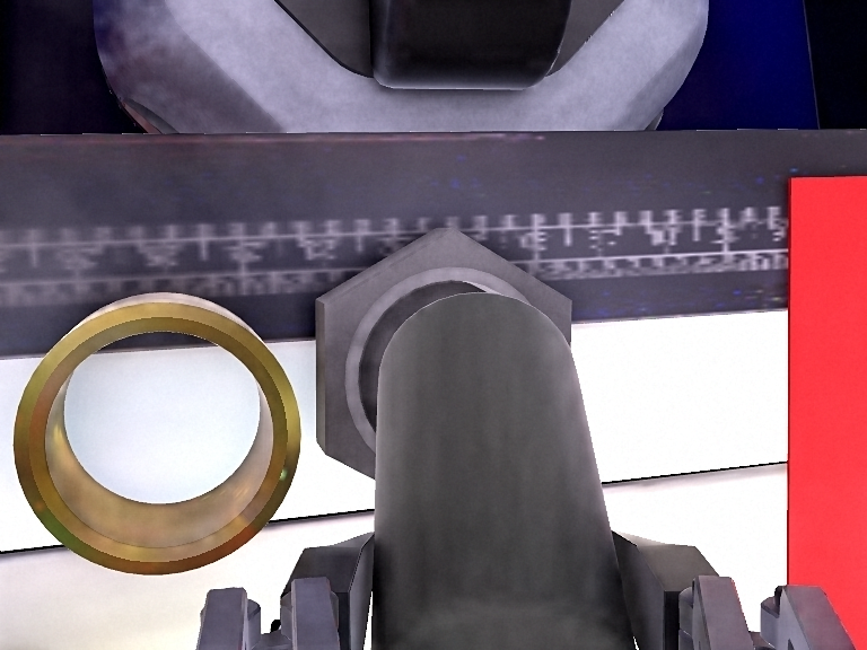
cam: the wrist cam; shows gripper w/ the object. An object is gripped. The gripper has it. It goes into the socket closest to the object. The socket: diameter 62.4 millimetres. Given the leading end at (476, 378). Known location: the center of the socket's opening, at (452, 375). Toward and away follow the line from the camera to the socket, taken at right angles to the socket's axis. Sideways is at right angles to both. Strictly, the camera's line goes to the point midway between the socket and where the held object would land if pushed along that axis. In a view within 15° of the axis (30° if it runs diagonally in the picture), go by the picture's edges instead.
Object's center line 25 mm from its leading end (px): (480, 421)
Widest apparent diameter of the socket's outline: 191 px
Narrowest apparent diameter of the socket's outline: 180 px
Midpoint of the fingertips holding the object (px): (492, 541)
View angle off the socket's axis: 18°
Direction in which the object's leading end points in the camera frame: [-0.01, -0.45, 0.89]
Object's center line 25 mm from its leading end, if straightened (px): (503, 391)
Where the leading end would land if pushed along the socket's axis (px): (464, 372)
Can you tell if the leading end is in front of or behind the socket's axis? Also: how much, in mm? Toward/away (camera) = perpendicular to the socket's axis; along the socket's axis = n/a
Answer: 3 mm behind
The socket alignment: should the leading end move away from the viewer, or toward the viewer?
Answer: Toward
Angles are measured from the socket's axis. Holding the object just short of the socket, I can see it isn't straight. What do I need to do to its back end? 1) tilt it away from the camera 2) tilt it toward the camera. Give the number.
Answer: 1
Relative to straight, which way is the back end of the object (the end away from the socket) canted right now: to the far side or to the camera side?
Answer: Camera side
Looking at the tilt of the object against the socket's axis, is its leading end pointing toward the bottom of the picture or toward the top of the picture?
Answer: Up
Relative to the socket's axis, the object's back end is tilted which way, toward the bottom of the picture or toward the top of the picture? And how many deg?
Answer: 26° down
